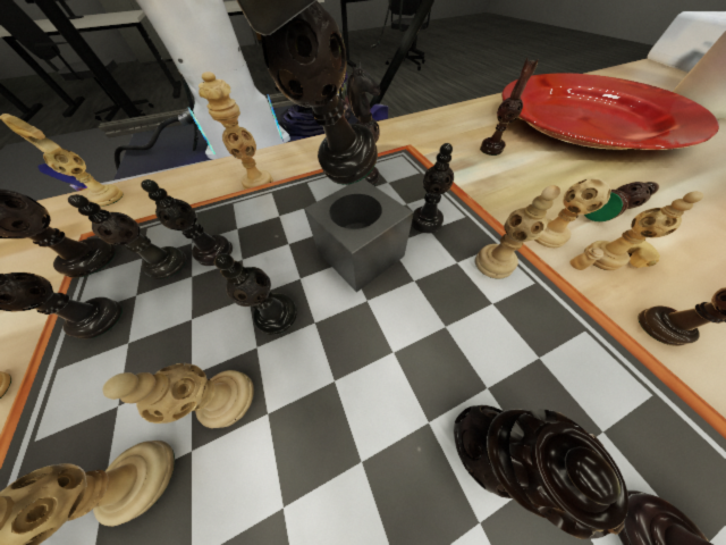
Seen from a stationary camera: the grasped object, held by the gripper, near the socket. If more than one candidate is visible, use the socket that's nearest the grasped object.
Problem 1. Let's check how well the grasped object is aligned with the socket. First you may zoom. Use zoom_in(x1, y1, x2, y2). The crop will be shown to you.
zoom_in(180, 0, 560, 380)
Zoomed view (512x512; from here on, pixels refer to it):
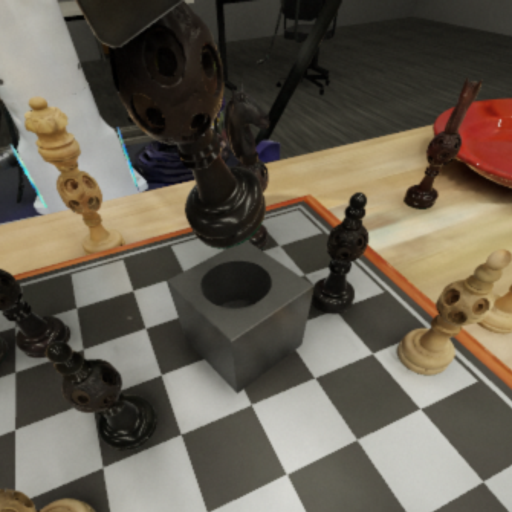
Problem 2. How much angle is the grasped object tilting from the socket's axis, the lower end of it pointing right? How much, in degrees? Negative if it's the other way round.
15
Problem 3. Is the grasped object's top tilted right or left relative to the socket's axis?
left
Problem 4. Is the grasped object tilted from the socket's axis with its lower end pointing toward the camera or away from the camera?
away
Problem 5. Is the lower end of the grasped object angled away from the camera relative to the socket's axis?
yes
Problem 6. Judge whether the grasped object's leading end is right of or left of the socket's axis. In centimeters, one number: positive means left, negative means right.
0.1
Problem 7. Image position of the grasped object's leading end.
(229, 219)
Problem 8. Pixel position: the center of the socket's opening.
(236, 282)
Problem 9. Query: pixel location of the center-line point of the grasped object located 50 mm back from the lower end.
(161, 53)
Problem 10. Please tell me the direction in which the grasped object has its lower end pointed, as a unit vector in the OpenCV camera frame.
[0.26, 0.30, 0.92]
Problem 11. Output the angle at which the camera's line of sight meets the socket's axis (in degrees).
50 degrees
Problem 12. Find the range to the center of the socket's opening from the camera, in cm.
14.5 cm
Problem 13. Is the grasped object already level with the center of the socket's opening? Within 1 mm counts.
no
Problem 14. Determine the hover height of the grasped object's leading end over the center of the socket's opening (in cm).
3.2 cm
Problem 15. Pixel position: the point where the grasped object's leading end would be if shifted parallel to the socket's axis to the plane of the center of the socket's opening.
(235, 283)
